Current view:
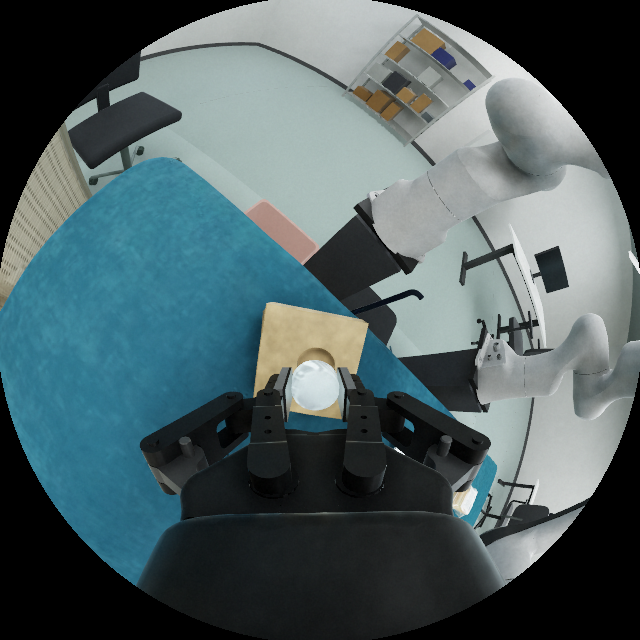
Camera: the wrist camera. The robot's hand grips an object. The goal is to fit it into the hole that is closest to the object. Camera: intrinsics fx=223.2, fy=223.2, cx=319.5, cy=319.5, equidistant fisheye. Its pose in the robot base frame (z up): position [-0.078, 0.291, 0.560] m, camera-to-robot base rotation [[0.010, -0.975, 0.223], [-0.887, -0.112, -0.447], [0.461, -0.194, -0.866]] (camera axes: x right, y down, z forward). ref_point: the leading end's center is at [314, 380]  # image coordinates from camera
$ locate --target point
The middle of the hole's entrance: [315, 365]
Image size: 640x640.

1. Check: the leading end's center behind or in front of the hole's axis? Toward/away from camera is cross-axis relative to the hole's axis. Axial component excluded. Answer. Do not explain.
In front
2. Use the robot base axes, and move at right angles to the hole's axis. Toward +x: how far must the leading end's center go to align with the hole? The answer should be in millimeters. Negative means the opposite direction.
-10
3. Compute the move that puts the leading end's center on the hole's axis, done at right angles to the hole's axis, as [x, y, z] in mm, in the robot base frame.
[-9.7, -2.7, -2.8]
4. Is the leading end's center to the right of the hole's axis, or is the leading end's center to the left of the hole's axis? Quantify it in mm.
Left, 1 mm
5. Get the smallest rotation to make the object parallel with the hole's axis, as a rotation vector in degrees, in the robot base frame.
[0, 0, 0]
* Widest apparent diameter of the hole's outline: 38 px
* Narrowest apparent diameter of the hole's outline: 35 px
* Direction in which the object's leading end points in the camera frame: [-0.02, -0.14, 0.99]
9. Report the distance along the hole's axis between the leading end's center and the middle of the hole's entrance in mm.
Hard to tell from this far: probably 42 to 65 mm. A closer look would help.
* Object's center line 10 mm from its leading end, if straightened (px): [314, 386]
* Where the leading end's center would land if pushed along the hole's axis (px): [314, 355]
